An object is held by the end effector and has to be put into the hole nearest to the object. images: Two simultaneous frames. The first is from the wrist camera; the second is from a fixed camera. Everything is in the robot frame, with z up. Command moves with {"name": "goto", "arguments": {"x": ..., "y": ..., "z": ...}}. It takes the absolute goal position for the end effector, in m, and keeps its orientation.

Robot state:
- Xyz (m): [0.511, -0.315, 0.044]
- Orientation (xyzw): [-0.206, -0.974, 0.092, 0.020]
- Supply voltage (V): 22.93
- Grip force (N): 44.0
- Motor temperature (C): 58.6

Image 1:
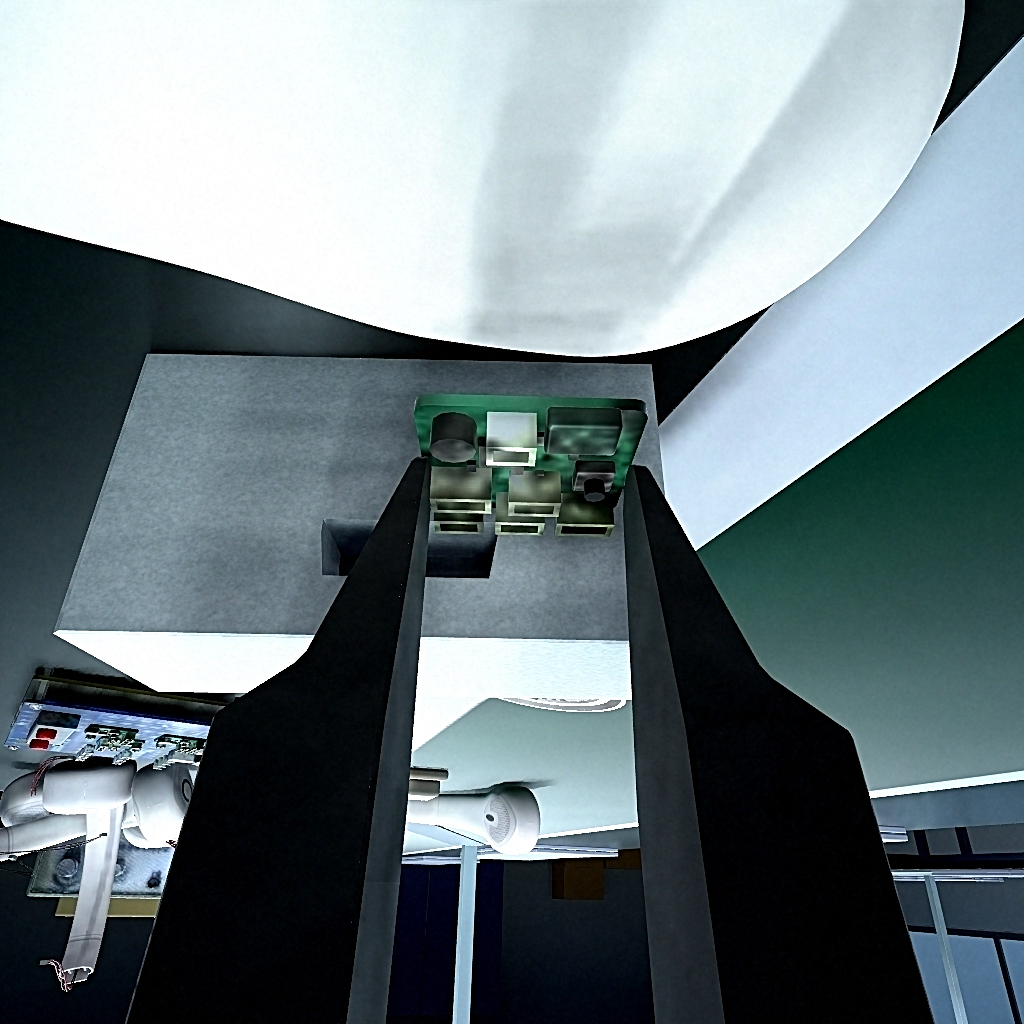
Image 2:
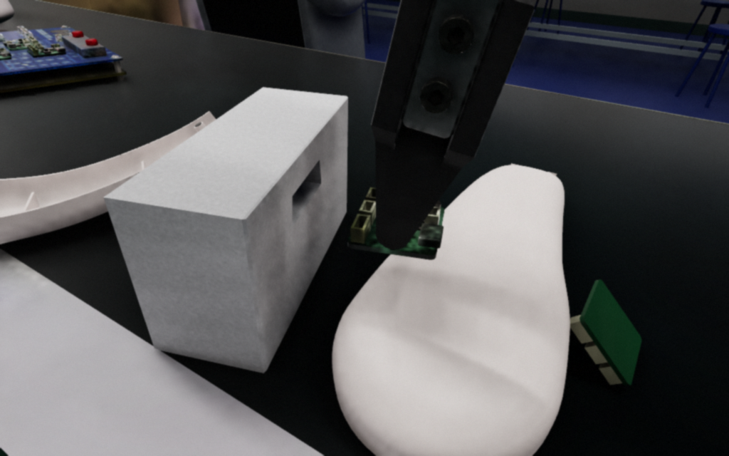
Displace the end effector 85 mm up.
{"name": "goto", "arguments": {"x": 0.511, "y": -0.315, "z": 0.129}}
